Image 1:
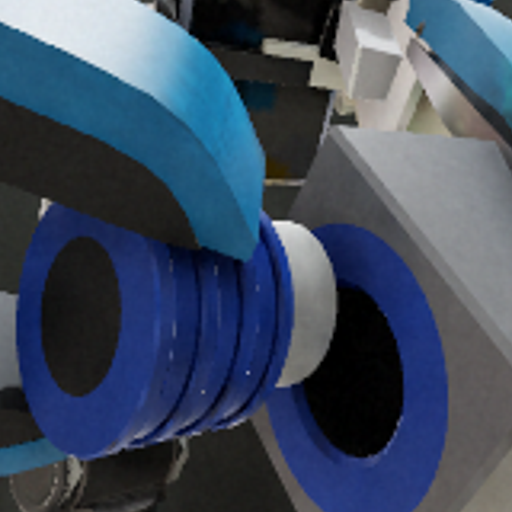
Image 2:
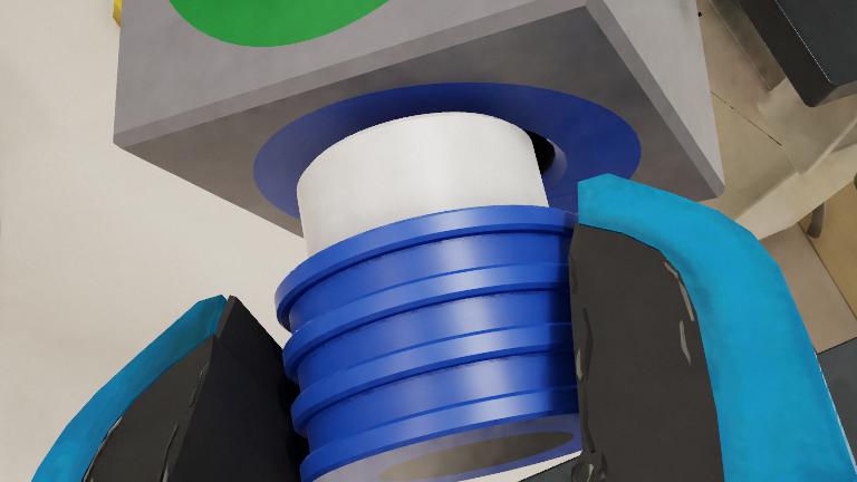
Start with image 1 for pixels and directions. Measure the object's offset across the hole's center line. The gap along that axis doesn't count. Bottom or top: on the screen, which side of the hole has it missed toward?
top

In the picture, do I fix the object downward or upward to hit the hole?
Fix it downward in the picture.

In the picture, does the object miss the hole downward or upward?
It misses upward in the picture.

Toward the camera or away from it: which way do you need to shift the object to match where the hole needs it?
Toward

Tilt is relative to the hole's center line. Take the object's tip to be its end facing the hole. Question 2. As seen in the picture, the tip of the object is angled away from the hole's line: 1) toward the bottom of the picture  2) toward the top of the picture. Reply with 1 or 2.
1

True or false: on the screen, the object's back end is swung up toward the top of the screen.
True

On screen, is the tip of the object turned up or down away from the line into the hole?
down

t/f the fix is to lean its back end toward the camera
false
